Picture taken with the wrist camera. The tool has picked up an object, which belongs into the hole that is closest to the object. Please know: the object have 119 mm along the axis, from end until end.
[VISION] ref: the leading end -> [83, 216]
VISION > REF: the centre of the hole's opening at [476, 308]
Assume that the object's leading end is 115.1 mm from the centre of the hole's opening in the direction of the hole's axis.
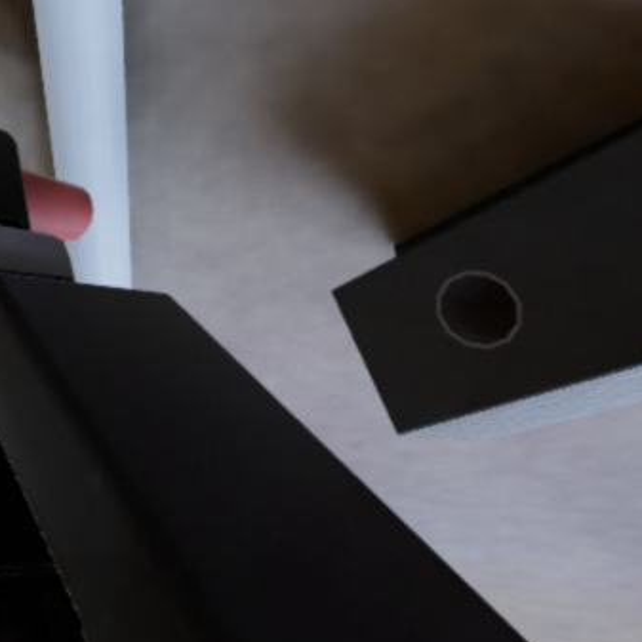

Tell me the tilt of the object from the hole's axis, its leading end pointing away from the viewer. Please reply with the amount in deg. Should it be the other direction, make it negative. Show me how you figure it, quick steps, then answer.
If it were straight, the object would be seen about 59° from end-on
It's seen about 60° from end-on
Its tail end leans 60 - 59 = 1° away from the viewer, so its leading end points toward the viewer
Answer: -1
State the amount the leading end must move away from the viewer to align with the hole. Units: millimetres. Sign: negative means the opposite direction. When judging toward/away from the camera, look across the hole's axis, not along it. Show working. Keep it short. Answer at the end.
Leading end at [83, 216], hole at [476, 308]
Gap along the axis ≈ 115.1 mm
Pushed straight in, it lands at [456, 285]
Its miss has a component of 23.0 px away from the viewer
Scale that way ≈ 4.3 px/mm
Offset = 23.0 / 4.3 = 5.3 mm
Answer: -5.3
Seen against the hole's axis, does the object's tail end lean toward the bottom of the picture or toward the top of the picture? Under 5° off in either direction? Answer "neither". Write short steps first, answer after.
Leading end at [83, 216]
10 mm back along its center line: [42, 206]
If it were straight, that would be at [42, 208]
The difference has a component of 2.6 px toward the top of the picture
At about 4.73 px/mm, that's 2.6 / 4.73 = 0.5 mm
Its tail end leans asin(0.5 / 10) = 3° that way, so its leading end points toward the bottom of the picture
Answer: neither
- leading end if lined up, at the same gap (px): [93, 242]
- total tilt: 3°
